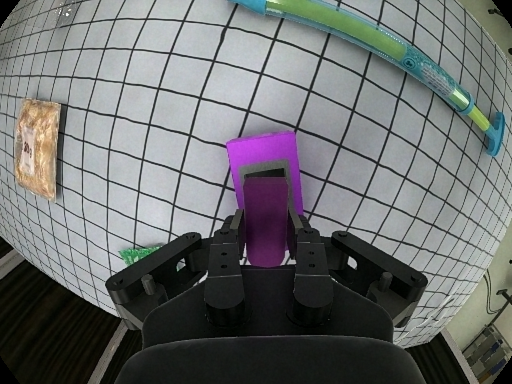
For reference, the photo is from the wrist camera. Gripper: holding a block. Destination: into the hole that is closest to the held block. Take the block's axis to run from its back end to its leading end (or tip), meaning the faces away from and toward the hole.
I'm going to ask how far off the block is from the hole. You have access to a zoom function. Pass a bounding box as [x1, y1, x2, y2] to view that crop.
[180, 140, 330, 290]
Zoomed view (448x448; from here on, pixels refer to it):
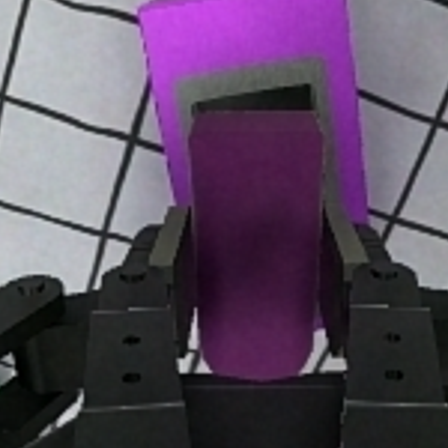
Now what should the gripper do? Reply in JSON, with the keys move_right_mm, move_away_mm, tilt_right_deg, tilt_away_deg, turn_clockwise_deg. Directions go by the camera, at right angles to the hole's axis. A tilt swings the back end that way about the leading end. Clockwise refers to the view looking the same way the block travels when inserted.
{"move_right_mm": 4.1, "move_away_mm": -1.8, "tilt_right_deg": 1, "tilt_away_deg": -1, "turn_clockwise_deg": -8}
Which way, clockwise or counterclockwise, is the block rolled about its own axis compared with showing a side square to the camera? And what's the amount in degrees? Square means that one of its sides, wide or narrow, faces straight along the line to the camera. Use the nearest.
clockwise, 1 degree
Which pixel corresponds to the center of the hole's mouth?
(268, 204)
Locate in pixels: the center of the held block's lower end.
(254, 222)
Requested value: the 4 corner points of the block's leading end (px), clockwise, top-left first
(193, 110), (316, 109), (308, 317), (201, 318)
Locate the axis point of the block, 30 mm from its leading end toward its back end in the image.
(256, 280)
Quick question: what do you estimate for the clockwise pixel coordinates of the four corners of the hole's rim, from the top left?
(189, 100), (314, 82), (337, 295), (228, 310)
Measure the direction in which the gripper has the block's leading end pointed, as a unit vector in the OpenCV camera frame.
[0.03, -0.34, 0.94]
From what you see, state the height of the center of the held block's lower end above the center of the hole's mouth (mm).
7 mm
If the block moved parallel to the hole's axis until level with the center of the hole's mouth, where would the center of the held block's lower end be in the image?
(254, 212)
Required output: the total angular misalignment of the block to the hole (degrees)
1 degree
